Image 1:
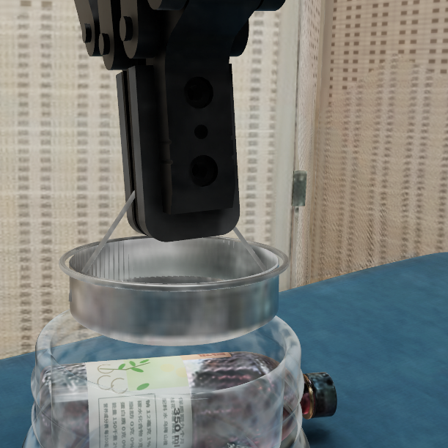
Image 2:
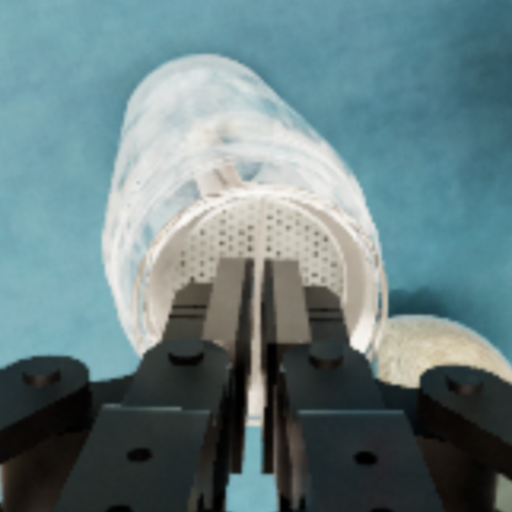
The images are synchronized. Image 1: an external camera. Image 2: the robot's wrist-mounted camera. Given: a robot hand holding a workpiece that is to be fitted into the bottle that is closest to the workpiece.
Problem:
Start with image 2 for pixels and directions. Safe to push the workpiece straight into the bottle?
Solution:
Not yet. Tilt the workpiece's back end 3.9 deg right, pivoting on its leading end. Then push it straight in.
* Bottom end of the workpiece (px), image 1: (174, 315)
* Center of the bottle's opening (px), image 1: (169, 333)
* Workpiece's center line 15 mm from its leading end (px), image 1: (174, 249)
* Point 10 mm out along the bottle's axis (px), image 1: (170, 291)
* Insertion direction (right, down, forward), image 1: [-0.02, 0.99, 0.15]
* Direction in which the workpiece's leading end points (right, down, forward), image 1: [0.00, 1.00, 0.08]
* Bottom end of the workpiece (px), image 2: (258, 284)
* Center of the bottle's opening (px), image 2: (252, 281)
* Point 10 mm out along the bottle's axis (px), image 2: (258, 298)
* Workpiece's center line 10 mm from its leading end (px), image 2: (260, 301)
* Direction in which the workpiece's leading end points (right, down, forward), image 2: [-0.10, -0.19, 0.98]
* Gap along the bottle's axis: 4.5 mm
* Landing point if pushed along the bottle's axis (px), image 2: (255, 277)
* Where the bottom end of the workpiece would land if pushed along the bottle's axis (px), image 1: (174, 334)
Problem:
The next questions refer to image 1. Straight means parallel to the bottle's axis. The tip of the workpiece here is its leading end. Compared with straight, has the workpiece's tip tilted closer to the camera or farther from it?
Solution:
Closer to the camera.
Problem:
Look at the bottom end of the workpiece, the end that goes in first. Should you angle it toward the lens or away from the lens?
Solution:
away
